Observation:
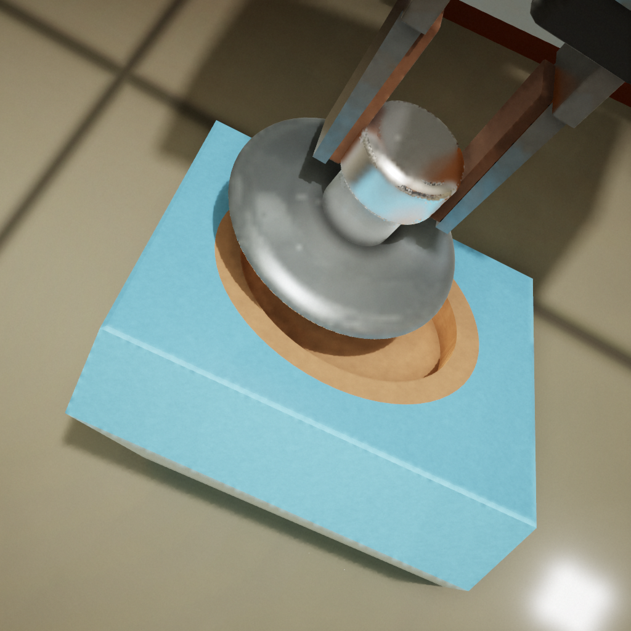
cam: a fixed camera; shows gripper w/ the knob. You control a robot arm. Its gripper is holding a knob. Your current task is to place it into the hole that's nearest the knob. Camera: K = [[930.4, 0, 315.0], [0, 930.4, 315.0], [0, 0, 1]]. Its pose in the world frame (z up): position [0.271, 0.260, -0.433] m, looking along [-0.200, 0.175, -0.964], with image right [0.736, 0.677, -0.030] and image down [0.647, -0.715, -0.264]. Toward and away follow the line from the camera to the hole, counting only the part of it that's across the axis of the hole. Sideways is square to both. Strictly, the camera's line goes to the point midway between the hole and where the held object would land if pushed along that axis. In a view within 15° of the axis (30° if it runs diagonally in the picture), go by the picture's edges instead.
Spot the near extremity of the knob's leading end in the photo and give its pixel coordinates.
[286, 307]
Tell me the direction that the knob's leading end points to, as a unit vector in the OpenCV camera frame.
[-0.44, 0.43, 0.79]
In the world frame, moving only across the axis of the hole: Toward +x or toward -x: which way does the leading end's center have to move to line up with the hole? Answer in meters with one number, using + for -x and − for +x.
-0.0089
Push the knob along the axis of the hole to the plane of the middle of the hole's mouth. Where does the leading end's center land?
[313, 279]
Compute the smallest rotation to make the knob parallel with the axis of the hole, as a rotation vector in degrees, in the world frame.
[-11, -9, 8]
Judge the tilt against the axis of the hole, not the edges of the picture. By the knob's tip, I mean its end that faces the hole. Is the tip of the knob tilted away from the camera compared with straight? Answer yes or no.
yes
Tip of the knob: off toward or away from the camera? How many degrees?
Away, 14°
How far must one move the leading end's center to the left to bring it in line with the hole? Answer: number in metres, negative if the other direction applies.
-0.0111
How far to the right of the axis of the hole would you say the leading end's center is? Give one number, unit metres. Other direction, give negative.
-0.0111
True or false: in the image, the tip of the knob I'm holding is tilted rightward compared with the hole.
False
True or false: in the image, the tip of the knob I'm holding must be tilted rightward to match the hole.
True
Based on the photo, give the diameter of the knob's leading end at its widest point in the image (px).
254 px
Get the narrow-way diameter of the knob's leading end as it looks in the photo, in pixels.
185 px
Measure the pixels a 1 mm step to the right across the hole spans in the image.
3.4
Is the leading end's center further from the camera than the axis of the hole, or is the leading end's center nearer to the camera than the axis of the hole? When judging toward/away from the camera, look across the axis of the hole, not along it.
Nearer
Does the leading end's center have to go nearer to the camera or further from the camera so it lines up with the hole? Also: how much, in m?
Further, 0.0068 m
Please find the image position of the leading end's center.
[345, 225]
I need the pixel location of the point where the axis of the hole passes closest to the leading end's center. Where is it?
[385, 235]
